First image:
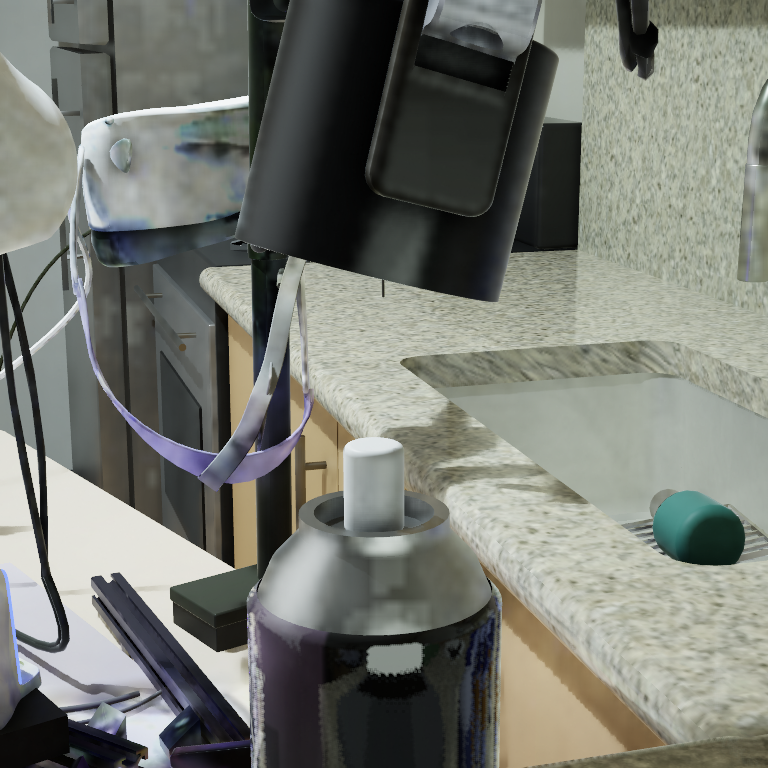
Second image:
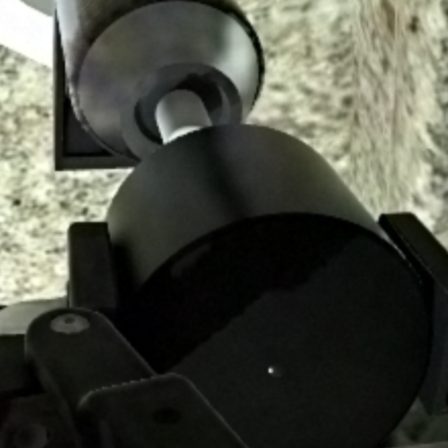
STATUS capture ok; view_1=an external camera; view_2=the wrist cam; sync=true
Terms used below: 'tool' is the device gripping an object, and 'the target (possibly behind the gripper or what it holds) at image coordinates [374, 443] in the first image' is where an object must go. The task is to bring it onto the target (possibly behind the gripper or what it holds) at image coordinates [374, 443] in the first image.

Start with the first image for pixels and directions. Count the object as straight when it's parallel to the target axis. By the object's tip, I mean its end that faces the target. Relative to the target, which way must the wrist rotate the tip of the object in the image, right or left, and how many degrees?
Right, 14.0 degrees

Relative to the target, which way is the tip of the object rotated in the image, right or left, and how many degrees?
Left, 14.0 degrees

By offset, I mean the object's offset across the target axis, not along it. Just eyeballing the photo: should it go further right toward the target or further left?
It should go further right.

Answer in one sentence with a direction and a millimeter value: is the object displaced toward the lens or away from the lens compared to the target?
It is displaced 0.8 mm toward the lens.

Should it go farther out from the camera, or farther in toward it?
Farther out from the camera, 0.8 mm.

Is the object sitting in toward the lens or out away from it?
in

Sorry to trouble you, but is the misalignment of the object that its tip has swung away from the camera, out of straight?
No

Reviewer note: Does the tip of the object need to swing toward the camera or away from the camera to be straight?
The tip needs to swing 7.0° away from the camera.

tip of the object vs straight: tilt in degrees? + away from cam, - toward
-7.0°
